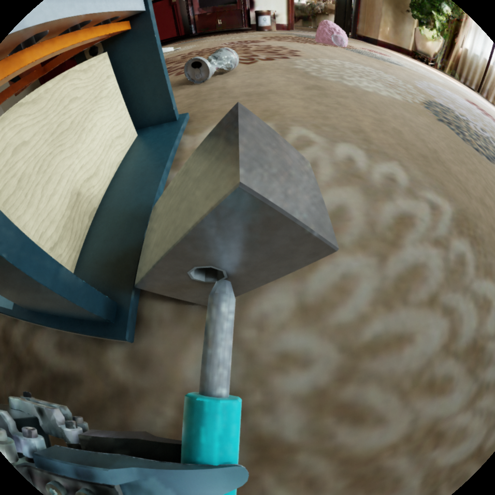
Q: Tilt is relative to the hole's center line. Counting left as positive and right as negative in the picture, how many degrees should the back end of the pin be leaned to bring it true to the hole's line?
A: -5.0°
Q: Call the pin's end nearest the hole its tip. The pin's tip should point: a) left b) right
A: a
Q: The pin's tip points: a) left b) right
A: b
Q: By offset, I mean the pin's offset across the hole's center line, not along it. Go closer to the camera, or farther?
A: Closer.
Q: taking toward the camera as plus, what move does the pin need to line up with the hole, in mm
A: +2 mm
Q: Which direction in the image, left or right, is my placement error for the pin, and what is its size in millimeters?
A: Right, 6 mm
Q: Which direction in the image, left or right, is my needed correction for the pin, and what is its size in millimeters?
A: Left, 6 mm
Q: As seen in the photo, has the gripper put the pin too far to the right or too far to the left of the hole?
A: It has put it too far to the right.
